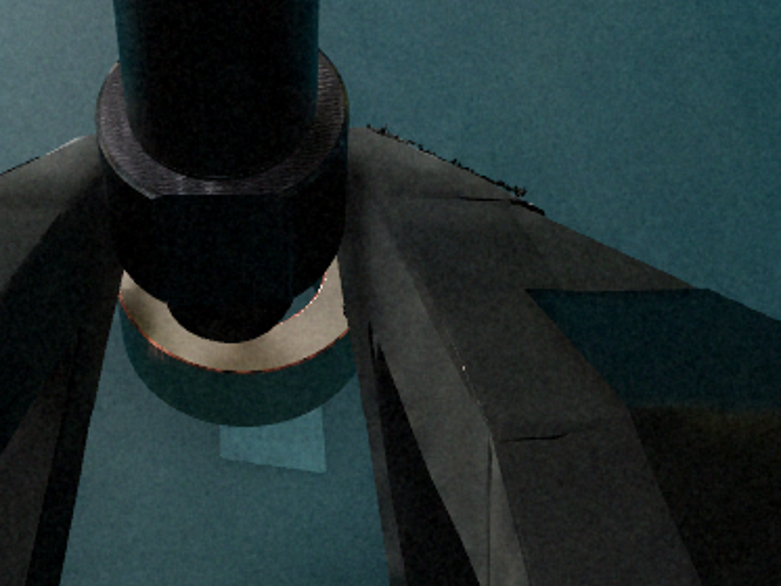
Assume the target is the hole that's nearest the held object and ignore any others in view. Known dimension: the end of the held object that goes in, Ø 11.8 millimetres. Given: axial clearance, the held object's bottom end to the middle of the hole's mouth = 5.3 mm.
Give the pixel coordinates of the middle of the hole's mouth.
(244, 261)
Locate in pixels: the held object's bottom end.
(228, 296)
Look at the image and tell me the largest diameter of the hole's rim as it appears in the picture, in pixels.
160
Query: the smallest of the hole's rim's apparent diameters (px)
132
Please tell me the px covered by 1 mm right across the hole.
10.5
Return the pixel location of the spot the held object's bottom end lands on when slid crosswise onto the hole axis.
(243, 229)
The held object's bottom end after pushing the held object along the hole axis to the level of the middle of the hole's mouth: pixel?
(229, 327)
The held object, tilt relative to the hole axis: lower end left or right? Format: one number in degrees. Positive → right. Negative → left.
0.1
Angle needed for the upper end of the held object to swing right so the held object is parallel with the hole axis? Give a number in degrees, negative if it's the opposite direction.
0.1
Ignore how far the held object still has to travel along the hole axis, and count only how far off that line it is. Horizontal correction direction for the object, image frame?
right
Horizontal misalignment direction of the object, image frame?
left
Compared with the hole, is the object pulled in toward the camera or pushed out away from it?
Pulled in
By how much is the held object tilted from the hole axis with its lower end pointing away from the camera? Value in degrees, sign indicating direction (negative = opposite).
-0.4
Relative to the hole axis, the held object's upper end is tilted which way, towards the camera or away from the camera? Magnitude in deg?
0.4° away
